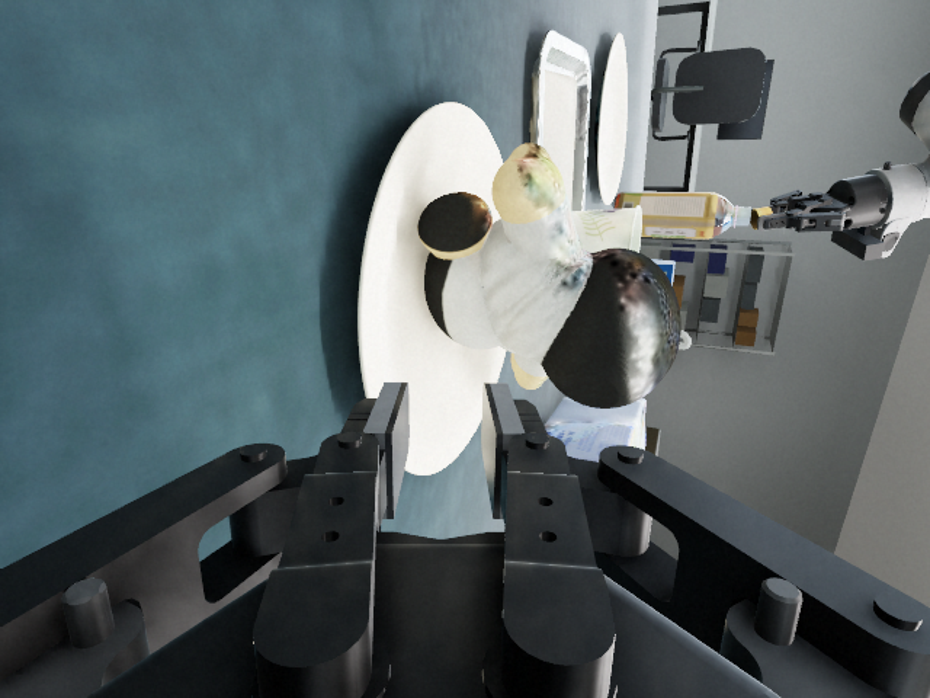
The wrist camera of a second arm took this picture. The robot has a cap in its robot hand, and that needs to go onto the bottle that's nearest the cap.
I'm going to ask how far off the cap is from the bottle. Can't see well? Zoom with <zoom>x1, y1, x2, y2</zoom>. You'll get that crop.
<zoom>670, 150, 820, 300</zoom>
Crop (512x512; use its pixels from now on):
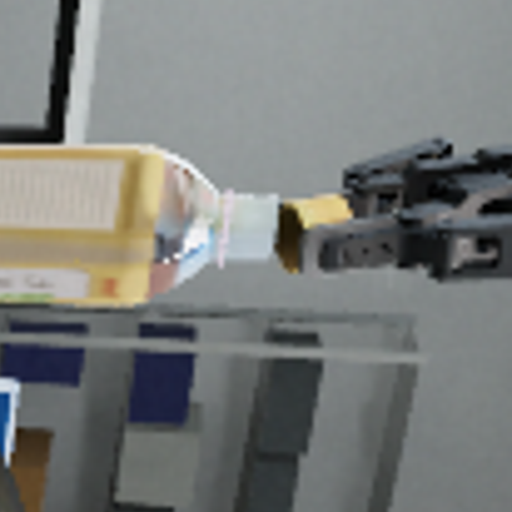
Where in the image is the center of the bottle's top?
(273, 229)
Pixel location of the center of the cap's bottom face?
(289, 237)
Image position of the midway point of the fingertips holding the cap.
(298, 238)
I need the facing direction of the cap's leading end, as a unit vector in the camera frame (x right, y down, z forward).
[-0.98, 0.14, 0.11]
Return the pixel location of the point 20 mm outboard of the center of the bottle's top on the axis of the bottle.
(323, 230)
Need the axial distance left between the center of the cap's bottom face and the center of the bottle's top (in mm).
7.2 mm
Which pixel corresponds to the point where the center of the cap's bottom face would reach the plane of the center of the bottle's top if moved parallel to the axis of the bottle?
(271, 237)
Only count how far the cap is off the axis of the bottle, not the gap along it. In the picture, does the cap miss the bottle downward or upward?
It misses downward in the picture.
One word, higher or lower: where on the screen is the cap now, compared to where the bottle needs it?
lower
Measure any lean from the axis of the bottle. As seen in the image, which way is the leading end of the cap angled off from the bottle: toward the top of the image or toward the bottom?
bottom
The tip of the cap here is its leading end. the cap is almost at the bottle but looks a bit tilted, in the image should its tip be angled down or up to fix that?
its tip should be angled up.
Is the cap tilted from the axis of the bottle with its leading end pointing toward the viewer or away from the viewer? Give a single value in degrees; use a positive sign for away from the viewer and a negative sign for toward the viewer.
-19
